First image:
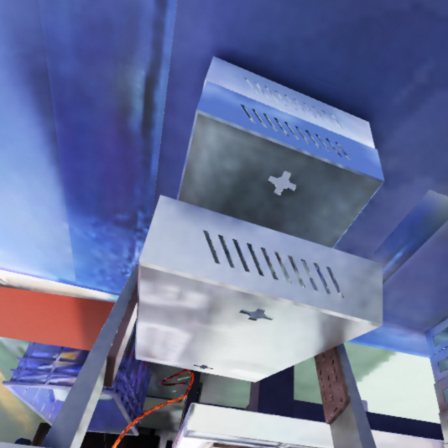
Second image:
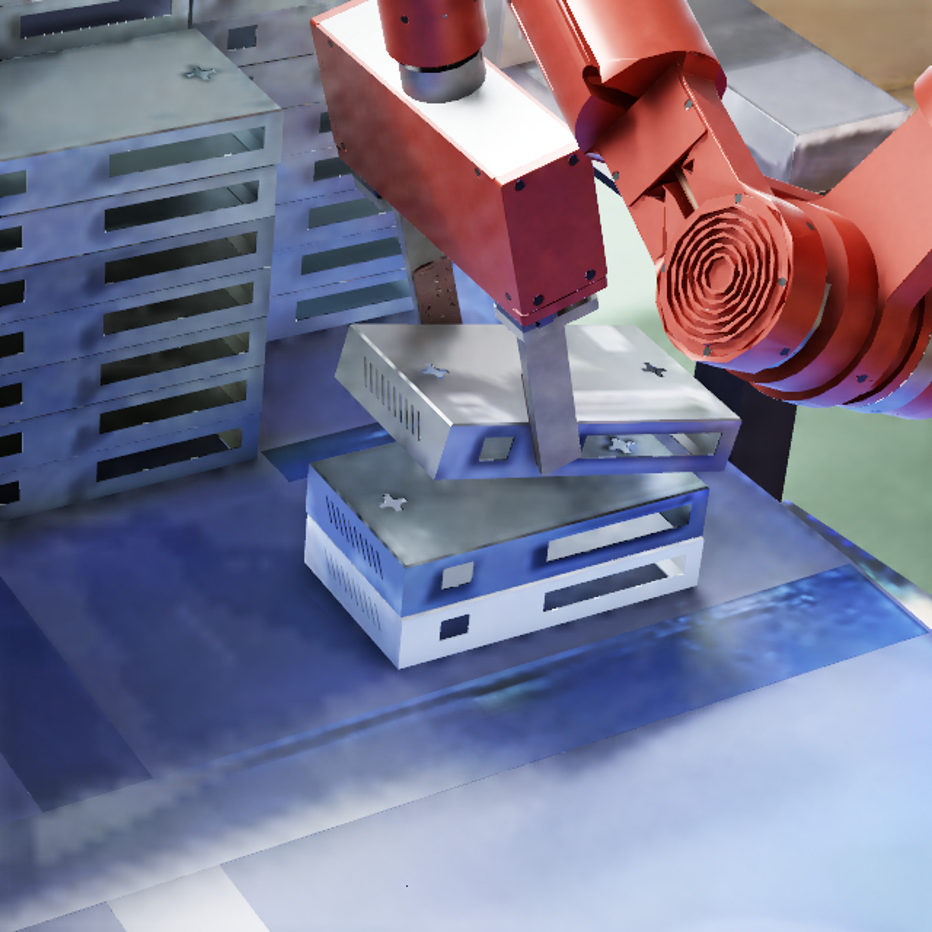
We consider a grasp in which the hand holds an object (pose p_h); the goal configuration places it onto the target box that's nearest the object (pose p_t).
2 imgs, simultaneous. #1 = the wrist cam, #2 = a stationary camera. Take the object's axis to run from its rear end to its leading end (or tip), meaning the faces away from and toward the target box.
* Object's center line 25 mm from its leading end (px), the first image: [222, 342]
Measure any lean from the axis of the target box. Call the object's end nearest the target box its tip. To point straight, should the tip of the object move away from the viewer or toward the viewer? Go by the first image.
away
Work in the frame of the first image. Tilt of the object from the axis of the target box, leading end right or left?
Right
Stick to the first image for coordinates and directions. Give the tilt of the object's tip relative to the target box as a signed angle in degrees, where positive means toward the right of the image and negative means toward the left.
+2.7°
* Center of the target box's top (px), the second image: [510, 474]
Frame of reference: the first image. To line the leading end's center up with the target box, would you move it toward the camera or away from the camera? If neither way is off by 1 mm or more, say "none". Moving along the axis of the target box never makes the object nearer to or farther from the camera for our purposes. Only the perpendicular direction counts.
Toward
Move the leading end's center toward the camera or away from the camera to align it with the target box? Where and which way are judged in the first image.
Toward
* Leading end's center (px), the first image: [230, 301]
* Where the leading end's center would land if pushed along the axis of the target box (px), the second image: [525, 474]
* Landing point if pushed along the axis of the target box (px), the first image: [235, 265]
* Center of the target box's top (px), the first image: [242, 260]
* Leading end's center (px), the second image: [531, 424]
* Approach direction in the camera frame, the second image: [-0.08, 0.83, 0.55]
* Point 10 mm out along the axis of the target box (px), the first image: [241, 272]
